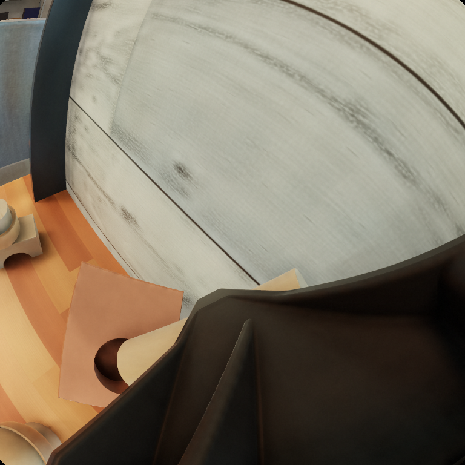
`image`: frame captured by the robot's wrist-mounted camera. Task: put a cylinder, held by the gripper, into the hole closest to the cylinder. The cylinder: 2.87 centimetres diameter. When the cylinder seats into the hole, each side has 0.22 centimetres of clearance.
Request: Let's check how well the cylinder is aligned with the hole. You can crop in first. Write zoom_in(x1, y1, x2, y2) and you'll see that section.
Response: zoom_in(50, 290, 190, 430)
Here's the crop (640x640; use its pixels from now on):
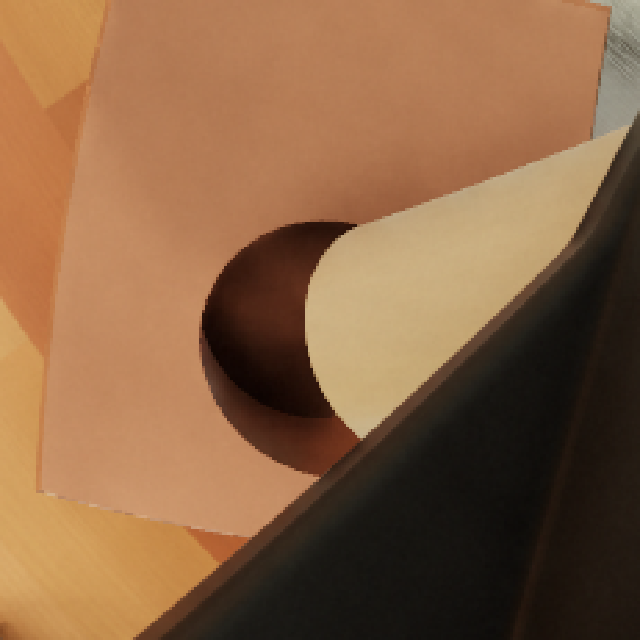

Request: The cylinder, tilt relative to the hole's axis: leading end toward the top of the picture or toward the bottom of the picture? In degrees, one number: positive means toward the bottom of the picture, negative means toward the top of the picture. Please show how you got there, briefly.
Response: Leading end at [409, 341]
10 mm back along its center line: [465, 329]
If it were straight, that would be at [428, 360]
The difference has a component of 29.5 px toward the top of the picture
At about 8.87 px/mm, that's 29.5 / 8.87 = 3.3 mm
Its back end leans asin(3.3 / 10) = 19° that way, so its leading end points toward the bottom of the picture
So: 19

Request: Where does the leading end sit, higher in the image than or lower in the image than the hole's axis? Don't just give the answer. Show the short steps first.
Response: Leading end at [409, 341], hole at [335, 352]
Gap along the axis ≈ 9.6 mm
Pushed straight in, it lands at [394, 325]
Its miss has a component of 30.7 px toward the top of the picture
Scale that way ≈ 7.78 px/mm
Offset = 30.7 / 7.78 = 3.9 mm
So: higher

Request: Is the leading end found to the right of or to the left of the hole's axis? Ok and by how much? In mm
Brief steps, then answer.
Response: Leading end at [409, 341], hole at [335, 352]
Gap along the axis ≈ 9.6 mm
Pushed straight in, it lands at [394, 325]
Its miss has a component of 58.7 px right
Scale that way ≈ 8.07 px/mm
Offset = 58.7 / 8.07 = 7.3 mm
So: right, 7.3 mm
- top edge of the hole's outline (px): [338, 221]
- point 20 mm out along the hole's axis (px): [361, 394]
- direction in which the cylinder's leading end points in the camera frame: [-0.84, 0.48, 0.27]
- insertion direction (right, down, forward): [-0.56, 0.33, 0.76]
